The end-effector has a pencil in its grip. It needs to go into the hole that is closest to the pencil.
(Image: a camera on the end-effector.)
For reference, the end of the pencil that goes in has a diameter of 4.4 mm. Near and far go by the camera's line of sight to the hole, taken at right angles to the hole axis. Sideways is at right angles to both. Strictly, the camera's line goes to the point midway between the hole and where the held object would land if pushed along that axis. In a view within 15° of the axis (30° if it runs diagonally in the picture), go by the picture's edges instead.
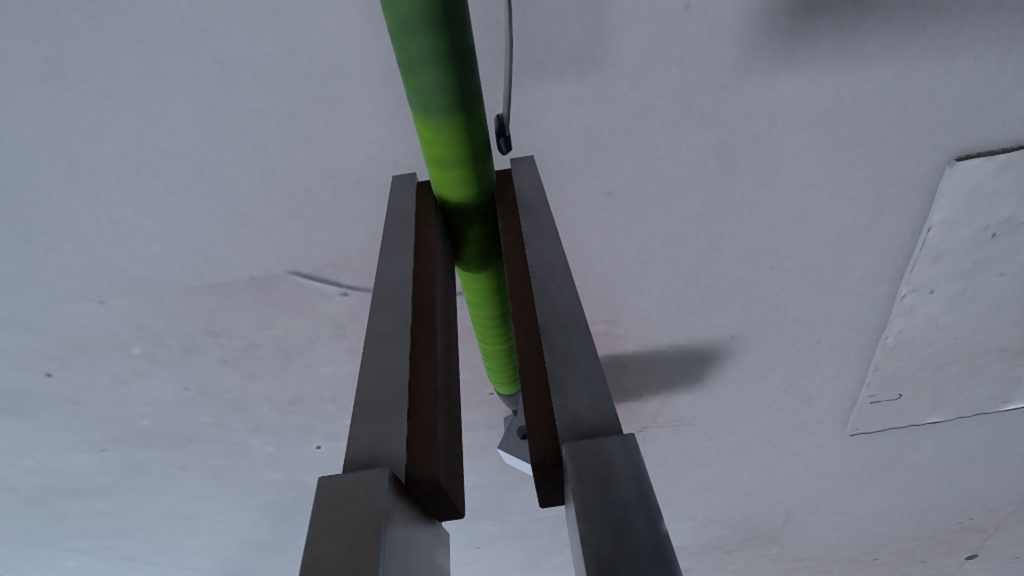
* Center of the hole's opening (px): (523, 432)
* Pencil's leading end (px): (515, 416)
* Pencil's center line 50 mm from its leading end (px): (495, 320)
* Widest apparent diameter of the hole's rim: 15 px
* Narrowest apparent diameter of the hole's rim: 14 px
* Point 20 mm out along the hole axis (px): (515, 414)
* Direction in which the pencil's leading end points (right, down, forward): [0.09, 0.62, 0.78]
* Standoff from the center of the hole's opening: 25.4 mm
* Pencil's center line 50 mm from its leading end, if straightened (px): (482, 342)
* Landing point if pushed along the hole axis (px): (525, 439)
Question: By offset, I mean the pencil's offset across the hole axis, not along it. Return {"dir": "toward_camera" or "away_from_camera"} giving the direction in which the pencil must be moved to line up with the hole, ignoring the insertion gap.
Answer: {"dir": "away_from_camera"}
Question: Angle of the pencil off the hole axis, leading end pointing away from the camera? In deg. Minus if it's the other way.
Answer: -4
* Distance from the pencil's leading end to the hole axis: 2.5 mm
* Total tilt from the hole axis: 7 degrees
